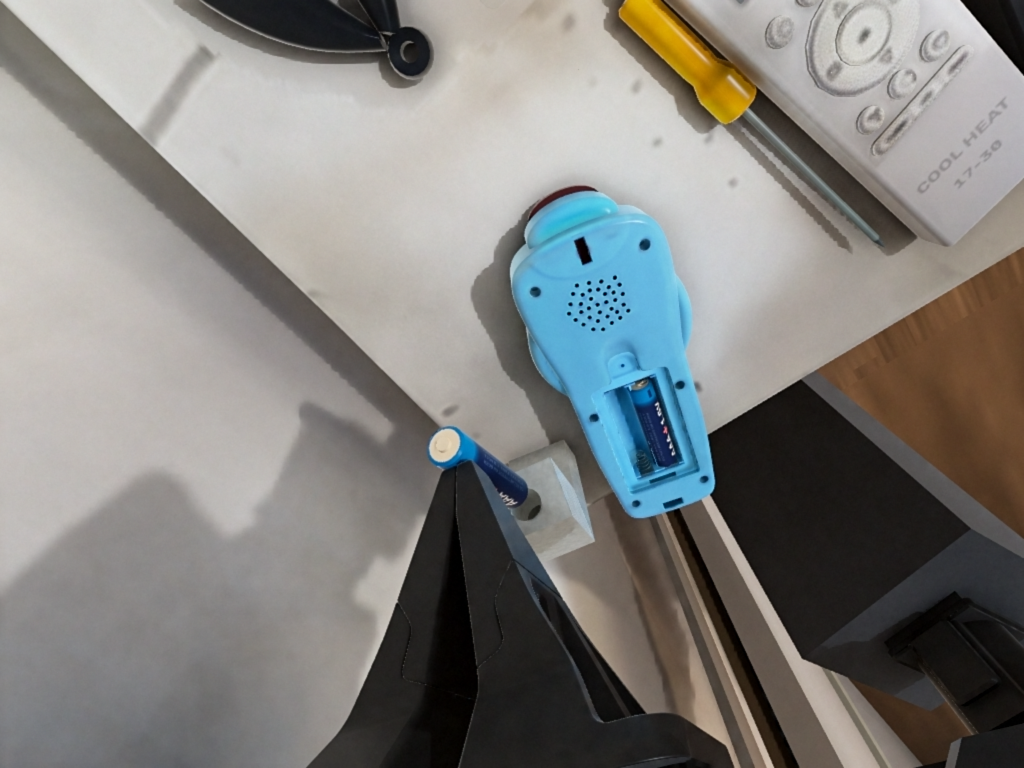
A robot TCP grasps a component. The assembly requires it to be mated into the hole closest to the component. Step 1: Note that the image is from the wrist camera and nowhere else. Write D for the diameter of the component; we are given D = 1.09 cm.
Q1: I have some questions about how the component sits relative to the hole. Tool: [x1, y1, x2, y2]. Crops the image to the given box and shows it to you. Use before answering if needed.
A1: [470, 460, 570, 560]
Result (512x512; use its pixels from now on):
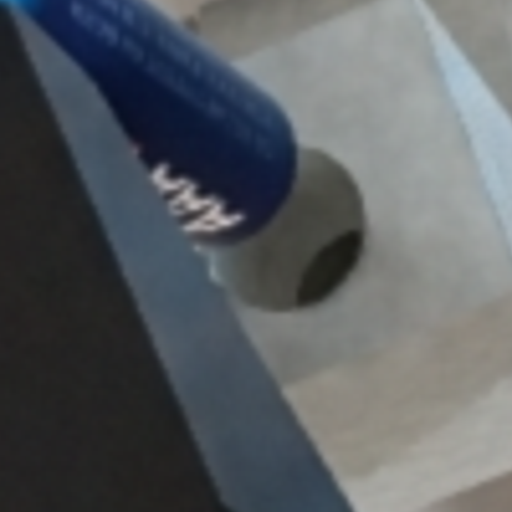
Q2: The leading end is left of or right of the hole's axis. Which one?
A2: right
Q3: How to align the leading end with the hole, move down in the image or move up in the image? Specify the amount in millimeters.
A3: up, 2.4 mm
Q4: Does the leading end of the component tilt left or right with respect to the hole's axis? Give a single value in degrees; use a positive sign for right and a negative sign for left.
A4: 4
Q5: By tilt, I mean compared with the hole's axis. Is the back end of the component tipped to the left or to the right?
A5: left
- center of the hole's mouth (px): (285, 227)
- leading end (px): (221, 165)
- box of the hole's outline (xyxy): [205, 145, 366, 312]
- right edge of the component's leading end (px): (301, 156)
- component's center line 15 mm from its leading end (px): (124, 99)
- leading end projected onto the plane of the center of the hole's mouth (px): (322, 257)
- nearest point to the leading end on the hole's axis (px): (180, 132)
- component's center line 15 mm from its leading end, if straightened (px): (141, 93)
